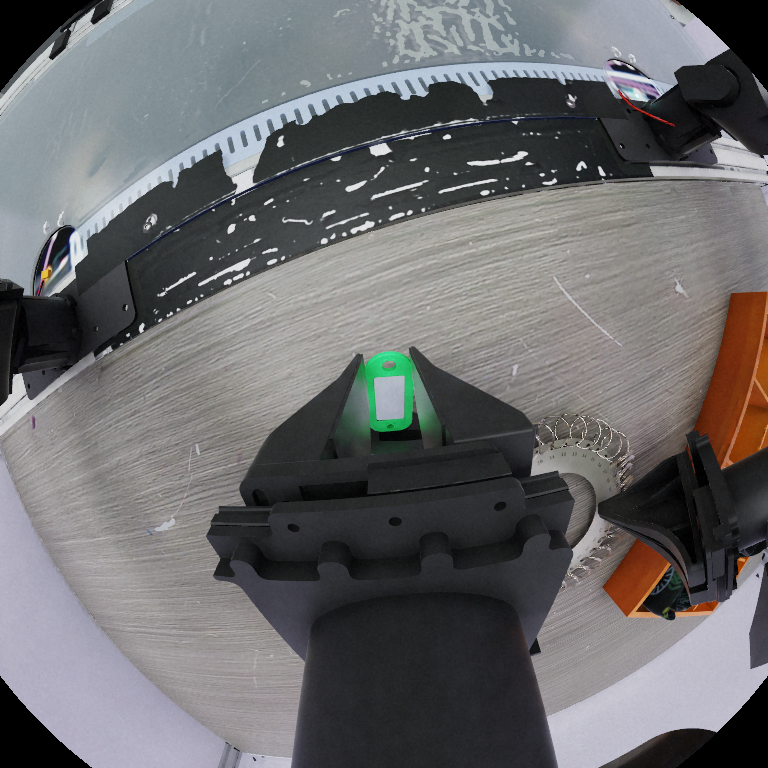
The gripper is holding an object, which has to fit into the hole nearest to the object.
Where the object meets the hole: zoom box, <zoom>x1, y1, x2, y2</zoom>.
<zoom>310, 310, 460, 460</zoom>
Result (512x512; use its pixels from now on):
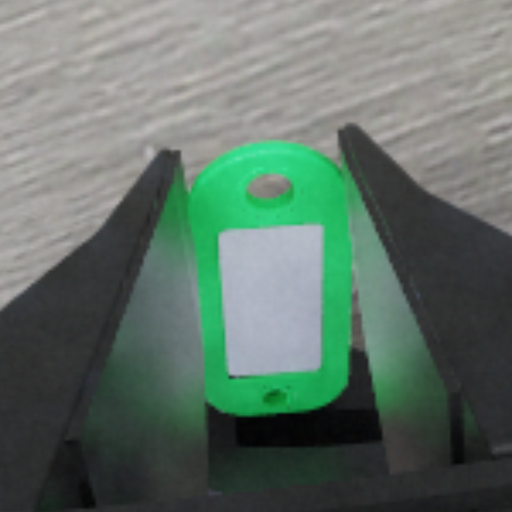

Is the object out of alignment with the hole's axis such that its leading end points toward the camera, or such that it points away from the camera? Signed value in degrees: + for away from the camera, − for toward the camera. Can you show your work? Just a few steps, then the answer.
Leading end at [275, 409]
30 mm back along its center line: [271, 263]
If it were straight, that would be at [273, 268]
The difference has a component of 5.2 px away from the camera
At about 5.14 px/mm, that's 5.2 / 5.14 = 1.0 mm
Its tail end leans asin(1.0 / 30) = 2° that way, so its leading end points toward the camera
Final answer: -2

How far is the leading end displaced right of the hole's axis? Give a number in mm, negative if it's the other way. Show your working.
Leading end at [275, 409], hole at [319, 428]
Gap along the axis ≈ 5.2 mm
Pushed straight in, it lands at [276, 430]
Its miss has a component of 43.5 px left
Scale that way ≈ 6.37 px/mm
Offset = 43.5 / 6.37 = 6.8 mm
Final answer: -6.8

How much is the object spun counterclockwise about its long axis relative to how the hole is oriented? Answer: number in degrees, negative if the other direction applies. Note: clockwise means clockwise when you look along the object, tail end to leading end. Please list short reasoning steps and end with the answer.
Across its leading end, its midline runs from [222, 413] to [328, 405]
Matched to the hole, that would run from [222, 411] to [328, 406]
So it's rolled about 3° counterclockwise
Final answer: 3

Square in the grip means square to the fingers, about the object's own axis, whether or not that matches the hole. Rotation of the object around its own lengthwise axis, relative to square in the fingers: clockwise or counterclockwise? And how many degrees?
counterclockwise, 2°

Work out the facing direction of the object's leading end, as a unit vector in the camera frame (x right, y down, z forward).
[0.03, 0.75, 0.66]
